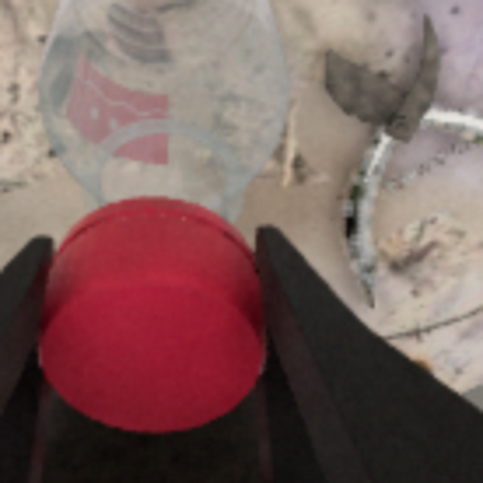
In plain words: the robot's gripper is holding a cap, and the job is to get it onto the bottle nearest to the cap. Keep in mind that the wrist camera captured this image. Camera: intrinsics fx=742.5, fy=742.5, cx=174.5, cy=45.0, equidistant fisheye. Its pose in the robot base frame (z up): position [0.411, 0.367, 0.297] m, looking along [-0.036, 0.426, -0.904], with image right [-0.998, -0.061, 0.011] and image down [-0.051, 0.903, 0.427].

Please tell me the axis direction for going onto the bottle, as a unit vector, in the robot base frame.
[0.00, 0.00, -1.00]
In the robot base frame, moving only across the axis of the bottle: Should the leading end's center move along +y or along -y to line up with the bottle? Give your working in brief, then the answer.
Move right ≈ 1.4 mm, along [-1.00, -0.04, 0.00]
Move farther from the camera ≈ 9.3 mm, along [-0.04, 1.00, 0.00]
y: 1.4 × -0.04 + 9.3 × 1.0 = 9.2 mm
Answer: +y
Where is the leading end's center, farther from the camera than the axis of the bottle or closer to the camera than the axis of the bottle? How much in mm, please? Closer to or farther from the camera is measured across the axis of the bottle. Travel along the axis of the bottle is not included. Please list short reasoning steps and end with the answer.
Leading end at [154, 283], bottle at [163, 243]
Gap along the axis ≈ 20.4 mm
Pushed straight on, it lands at [155, 203]
Its miss has a component of 40.2 px closer to the camera
Scale that way ≈ 4.31 px/mm
Offset = 40.2 / 4.31 = 9.3 mm
Answer: Closer, 9.3 mm
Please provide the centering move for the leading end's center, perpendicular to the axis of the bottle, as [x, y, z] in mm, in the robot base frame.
[-1.8, 9.3, 0.0]
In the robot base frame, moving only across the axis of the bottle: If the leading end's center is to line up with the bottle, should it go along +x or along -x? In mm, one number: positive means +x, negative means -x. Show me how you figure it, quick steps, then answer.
Move right ≈ 1.4 mm, along [-1.00, -0.04, 0.00]
Move farther from the camera ≈ 9.3 mm, along [-0.04, 1.00, 0.00]
x: 1.4 × -1.0 + 9.3 × -0.04 = -1.8 mm
Answer: -1.8
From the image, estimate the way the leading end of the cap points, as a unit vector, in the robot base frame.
[-0.02, 0.09, -1.00]
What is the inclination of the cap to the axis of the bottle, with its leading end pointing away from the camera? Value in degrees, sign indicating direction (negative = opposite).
5
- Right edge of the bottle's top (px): [232, 243]
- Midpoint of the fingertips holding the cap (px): [153, 261]
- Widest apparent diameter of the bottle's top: 136 px
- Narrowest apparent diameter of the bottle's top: 103 px
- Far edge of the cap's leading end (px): [154, 356]
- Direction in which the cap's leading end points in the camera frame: [0.00, -0.35, 0.94]
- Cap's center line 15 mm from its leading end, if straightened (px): [153, 356]
